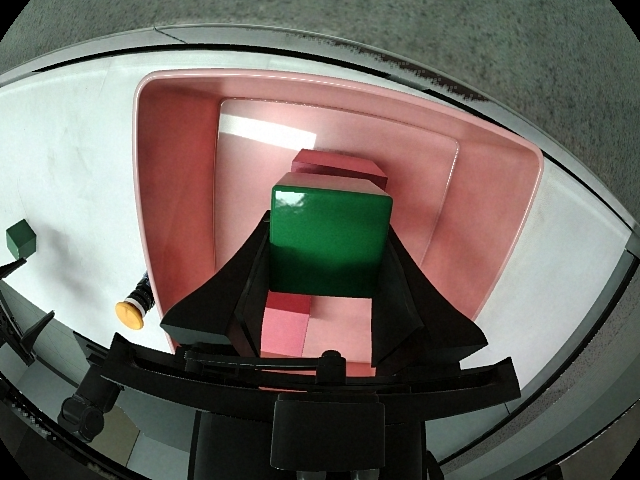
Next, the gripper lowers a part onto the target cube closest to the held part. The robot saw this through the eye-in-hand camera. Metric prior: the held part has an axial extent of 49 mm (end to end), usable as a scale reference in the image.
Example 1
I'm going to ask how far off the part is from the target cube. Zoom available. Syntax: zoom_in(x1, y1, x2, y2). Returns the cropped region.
zoom_in(200, 100, 420, 320)
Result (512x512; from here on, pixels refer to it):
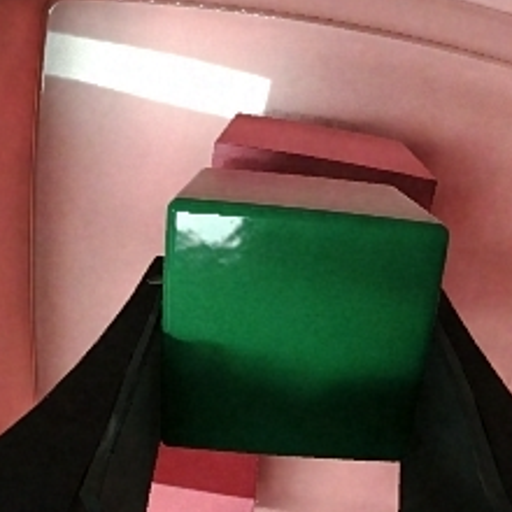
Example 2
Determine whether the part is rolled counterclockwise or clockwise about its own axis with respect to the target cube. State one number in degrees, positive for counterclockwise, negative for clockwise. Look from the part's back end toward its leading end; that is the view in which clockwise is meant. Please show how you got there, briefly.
Across its leading end, its midline runs from (193, 261) to (383, 278)
Matched to the target cube, that would run from (194, 255) to (381, 284)
So it's rolled about 4° counterclockwise
Answer: +4
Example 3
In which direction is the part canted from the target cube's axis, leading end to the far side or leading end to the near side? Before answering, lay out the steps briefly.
If it were straight, the part would be seen about 22° from end-on
It's seen about 16° from end-on
Its back end leans 22 - 16 = 6° to the near side, so its leading end points to the far side
Answer: Far side
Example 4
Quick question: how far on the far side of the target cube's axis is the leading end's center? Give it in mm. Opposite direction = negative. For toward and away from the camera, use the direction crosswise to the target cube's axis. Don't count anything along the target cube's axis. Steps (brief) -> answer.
Leading end at (289, 269), target cube at (308, 263)
Gap along the axis ≈ 12.1 mm
Pushed straight on, it lands at (289, 253)
Its miss has a component of 11.4 px to the near side
Scale that way ≈ 3.43 px/mm
Offset = 11.4 / 3.43 = 3.3 mm
Answer: -3.3
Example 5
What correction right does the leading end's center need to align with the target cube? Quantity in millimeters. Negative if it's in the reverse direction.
+5.0
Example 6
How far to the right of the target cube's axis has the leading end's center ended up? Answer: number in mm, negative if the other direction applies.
-5.0
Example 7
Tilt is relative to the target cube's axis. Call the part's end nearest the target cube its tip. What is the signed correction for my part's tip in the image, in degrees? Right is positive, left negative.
2°
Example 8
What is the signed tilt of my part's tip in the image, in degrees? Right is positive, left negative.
-2°
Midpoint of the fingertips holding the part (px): (293, 290)
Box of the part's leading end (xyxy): [189, 166, 396, 363]
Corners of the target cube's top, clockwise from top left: (212, 139), (439, 179), (387, 371), (188, 342)
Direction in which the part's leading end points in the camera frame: [-0.02, -0.36, 0.93]
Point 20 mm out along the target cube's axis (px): (310, 293)
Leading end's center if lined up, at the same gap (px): (309, 280)
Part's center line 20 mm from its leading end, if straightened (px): (289, 302)
